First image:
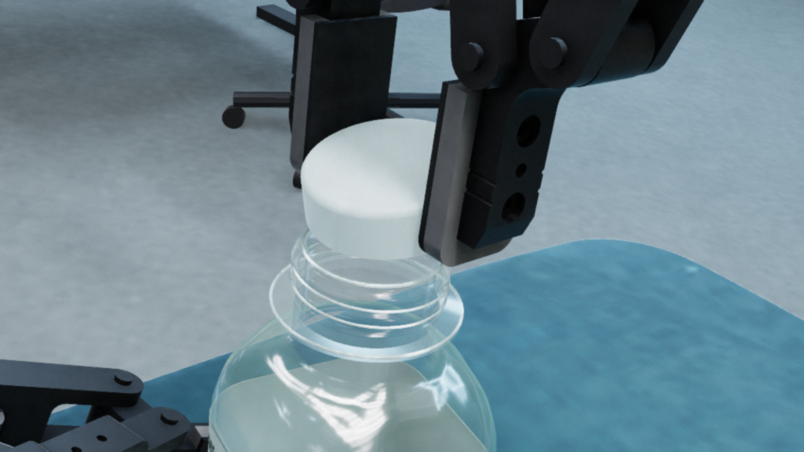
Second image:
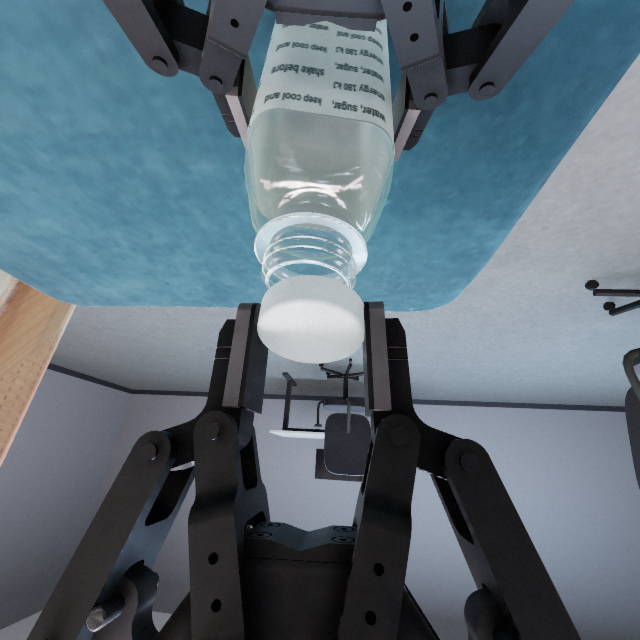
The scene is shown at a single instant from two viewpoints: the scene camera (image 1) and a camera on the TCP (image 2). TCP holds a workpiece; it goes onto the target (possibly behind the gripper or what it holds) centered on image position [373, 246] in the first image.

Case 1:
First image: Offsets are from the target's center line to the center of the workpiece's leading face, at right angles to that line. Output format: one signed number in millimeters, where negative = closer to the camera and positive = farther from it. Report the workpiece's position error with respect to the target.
5.4
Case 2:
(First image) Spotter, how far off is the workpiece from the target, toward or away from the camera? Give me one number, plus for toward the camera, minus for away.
-5.4 mm
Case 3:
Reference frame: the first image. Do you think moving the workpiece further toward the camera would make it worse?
No
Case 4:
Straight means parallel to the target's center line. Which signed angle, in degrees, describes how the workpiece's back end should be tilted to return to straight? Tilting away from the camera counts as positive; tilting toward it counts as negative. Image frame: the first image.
+8°
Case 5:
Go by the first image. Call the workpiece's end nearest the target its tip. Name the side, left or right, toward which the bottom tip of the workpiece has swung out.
right
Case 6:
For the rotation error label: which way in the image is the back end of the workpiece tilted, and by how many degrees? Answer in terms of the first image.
Left, 10°
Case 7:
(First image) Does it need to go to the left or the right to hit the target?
left
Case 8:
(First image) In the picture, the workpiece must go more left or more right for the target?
More left
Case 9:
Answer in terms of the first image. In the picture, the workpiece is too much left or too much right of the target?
Too much right
